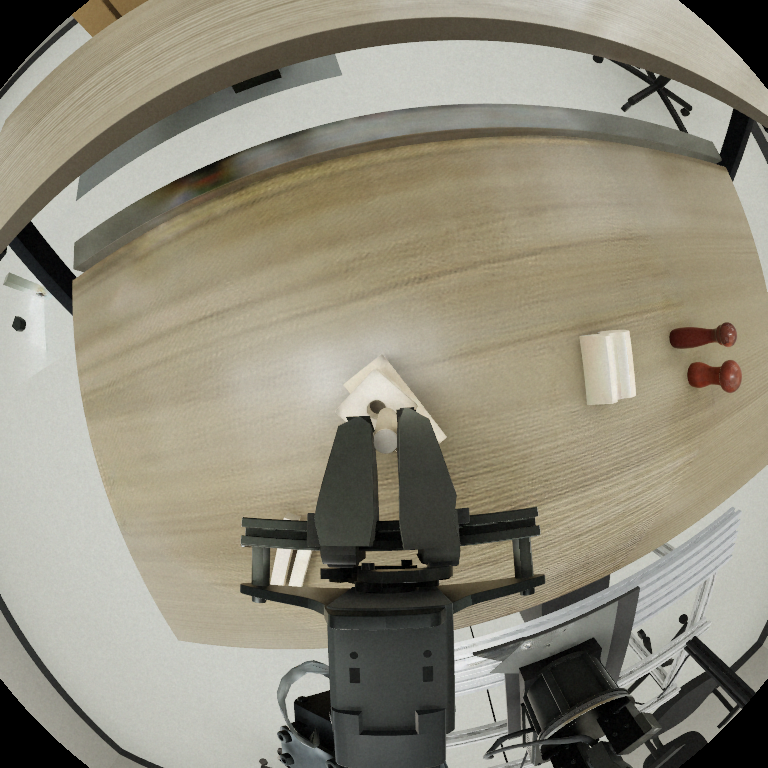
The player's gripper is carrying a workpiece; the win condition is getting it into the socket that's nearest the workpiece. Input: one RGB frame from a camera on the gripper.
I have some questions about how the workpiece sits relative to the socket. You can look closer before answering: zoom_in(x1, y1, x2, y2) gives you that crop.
zoom_in(340, 370, 440, 470)
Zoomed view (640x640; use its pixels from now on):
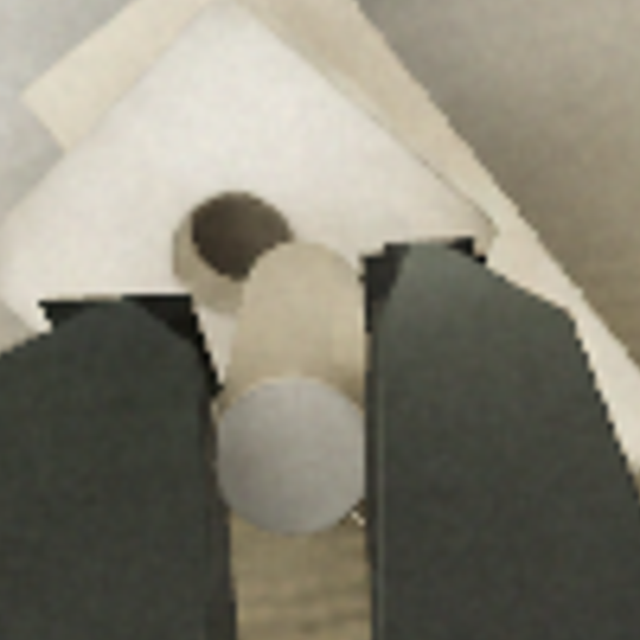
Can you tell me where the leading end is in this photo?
[303, 298]
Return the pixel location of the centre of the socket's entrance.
[234, 254]
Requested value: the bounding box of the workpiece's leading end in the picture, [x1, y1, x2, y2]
[243, 239, 362, 357]
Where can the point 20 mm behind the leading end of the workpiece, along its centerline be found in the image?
[299, 353]
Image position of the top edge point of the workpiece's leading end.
[303, 239]
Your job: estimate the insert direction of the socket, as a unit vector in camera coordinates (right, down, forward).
[0.02, -0.05, 1.00]
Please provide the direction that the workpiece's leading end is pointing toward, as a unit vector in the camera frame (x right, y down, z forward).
[0.02, -0.09, 1.00]
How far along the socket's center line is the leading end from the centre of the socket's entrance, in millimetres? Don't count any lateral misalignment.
Unclear from nearly end-on: probably 0 to 12 mm. A side view would help.
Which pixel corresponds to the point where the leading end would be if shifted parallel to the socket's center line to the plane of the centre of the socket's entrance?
[303, 298]
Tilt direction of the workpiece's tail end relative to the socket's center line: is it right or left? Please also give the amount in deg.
0°
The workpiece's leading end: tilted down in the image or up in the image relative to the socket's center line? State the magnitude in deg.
2° up
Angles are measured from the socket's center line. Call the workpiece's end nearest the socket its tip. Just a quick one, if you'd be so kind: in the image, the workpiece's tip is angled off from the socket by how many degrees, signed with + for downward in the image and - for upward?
-2°
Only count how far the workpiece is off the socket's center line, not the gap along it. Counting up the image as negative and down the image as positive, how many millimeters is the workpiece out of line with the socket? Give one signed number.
+3 mm
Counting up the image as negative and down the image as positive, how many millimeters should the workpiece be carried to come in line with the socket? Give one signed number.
-3 mm
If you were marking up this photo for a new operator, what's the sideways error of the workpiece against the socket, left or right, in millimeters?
Right, 5 mm
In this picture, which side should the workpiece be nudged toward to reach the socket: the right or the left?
It should be nudged toward the left.
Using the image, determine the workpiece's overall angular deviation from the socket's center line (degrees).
2
